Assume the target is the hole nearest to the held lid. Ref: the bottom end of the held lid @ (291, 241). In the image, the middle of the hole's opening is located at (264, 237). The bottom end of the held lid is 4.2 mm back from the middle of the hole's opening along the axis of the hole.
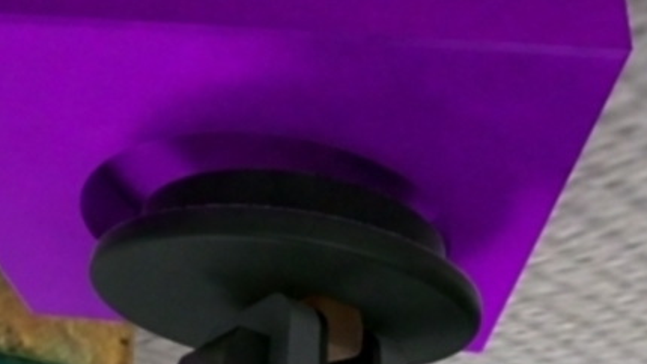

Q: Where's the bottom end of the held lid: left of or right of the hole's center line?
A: right
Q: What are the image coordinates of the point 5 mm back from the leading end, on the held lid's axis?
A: (287, 270)
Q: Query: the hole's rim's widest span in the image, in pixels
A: 374 px
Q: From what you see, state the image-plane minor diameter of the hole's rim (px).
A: 171 px
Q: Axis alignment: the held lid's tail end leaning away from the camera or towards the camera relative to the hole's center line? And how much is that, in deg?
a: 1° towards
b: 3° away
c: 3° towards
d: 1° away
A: b
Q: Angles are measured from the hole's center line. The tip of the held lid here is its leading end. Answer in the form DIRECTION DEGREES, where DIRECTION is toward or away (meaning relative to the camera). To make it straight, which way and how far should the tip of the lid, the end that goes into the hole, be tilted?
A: away 3
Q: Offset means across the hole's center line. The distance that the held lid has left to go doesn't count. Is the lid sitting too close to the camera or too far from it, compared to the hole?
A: Too close
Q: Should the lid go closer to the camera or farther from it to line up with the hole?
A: Farther
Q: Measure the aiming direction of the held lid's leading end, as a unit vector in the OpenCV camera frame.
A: [0.13, -0.88, 0.46]
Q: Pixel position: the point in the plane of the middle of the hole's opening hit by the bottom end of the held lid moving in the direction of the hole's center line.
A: (293, 218)
